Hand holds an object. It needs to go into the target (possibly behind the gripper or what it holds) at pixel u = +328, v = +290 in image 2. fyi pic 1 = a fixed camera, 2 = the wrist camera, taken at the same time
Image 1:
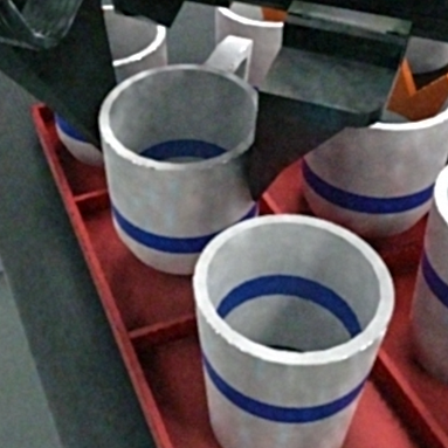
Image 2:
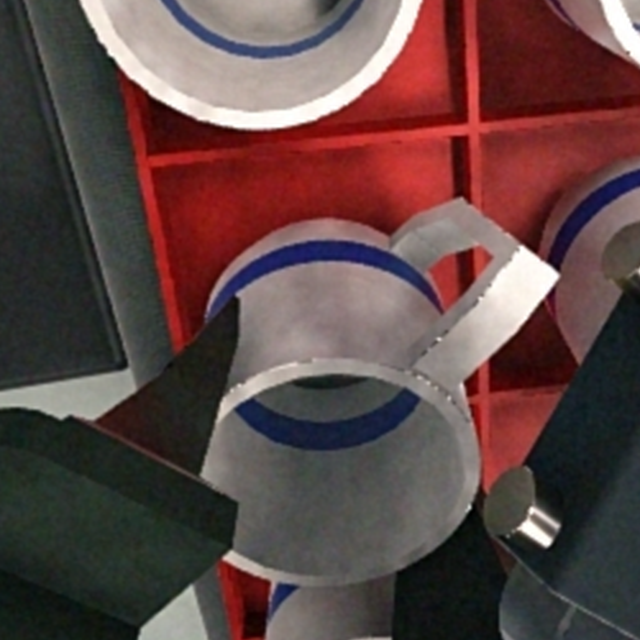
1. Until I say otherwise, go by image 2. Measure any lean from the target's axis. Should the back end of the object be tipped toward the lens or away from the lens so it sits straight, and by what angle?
Toward the lens, 4°
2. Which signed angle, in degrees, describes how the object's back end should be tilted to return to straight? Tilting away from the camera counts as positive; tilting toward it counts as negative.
-4°
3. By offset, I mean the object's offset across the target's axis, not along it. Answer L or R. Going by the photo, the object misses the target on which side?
L
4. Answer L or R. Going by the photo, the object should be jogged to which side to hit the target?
R
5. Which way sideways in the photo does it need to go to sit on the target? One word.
right
